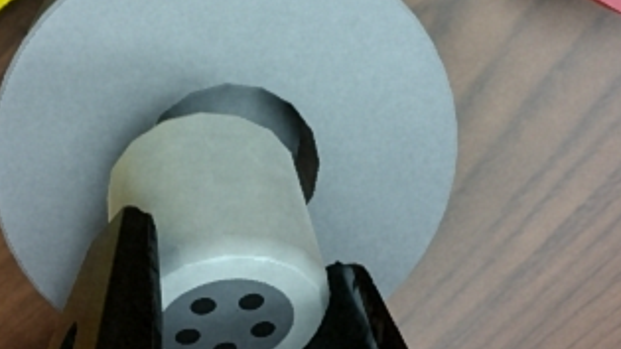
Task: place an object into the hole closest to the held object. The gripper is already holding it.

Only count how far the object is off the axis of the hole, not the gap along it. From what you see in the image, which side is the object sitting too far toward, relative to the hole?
The left

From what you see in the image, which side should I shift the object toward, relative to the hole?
The right

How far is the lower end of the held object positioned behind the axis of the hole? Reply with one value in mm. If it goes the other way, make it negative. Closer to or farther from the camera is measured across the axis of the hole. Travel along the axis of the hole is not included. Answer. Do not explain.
-5

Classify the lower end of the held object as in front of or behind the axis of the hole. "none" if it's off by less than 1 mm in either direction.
In front

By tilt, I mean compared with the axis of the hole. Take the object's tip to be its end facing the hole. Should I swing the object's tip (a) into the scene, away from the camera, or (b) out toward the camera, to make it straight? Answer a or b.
a

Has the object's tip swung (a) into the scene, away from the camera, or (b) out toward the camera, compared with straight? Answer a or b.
b
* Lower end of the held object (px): (201, 177)
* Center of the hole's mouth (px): (230, 170)
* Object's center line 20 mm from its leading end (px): (216, 270)
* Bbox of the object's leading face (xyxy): [112, 107, 287, 239]
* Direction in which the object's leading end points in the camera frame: [-0.15, -0.63, 0.77]
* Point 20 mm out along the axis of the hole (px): (243, 219)
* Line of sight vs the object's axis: 43°
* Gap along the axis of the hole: 11 mm
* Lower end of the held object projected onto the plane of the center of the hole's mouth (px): (196, 153)
